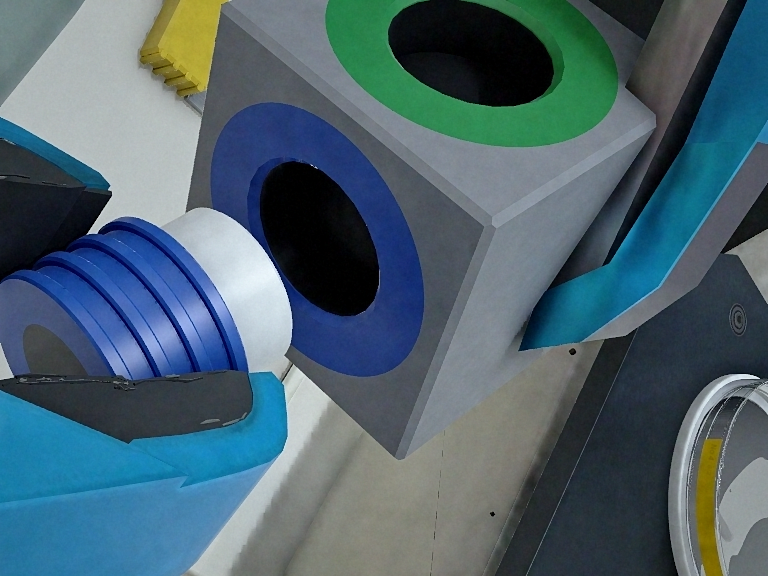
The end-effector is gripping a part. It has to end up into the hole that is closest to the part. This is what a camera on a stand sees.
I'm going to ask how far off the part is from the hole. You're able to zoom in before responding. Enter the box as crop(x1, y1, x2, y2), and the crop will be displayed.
crop(50, 40, 490, 480)
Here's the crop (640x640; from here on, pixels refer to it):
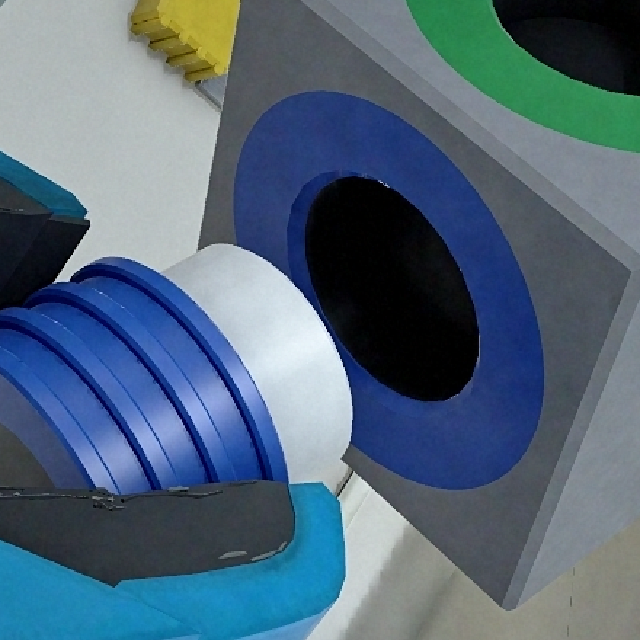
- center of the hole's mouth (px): (380, 296)
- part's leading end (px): (273, 354)
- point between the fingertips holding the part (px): (137, 443)
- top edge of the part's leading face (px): (208, 245)
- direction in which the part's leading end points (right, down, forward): [0.70, -0.45, 0.55]
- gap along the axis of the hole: 19.0 mm
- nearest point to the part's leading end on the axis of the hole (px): (275, 356)
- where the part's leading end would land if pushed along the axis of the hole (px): (377, 293)
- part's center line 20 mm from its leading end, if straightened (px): (152, 423)

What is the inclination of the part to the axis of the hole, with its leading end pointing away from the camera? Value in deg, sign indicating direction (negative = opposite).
-4

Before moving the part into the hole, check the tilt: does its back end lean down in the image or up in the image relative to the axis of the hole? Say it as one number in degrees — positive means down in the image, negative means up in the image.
1

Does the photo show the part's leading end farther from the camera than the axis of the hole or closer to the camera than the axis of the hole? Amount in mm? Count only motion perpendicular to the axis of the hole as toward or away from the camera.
0.2 mm farther
